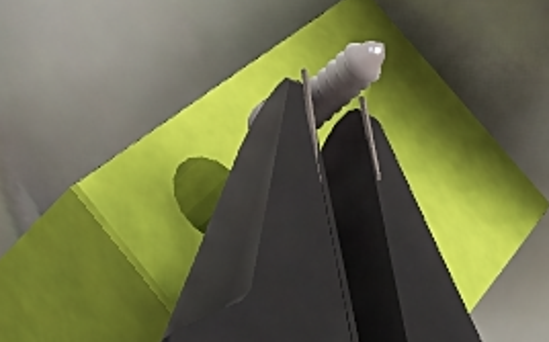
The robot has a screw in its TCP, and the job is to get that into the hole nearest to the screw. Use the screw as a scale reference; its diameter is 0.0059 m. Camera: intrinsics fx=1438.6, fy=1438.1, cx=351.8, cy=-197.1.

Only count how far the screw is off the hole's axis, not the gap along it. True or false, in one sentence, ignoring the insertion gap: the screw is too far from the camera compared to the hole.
False, it is not too far from the camera.

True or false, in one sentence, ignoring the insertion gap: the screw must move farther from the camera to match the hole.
True, it must move farther from the camera.

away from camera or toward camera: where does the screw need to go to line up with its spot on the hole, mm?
away from camera, 6 mm

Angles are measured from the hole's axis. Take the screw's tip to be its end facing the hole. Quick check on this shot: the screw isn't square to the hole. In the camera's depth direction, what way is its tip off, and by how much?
Away from the camera, 4°
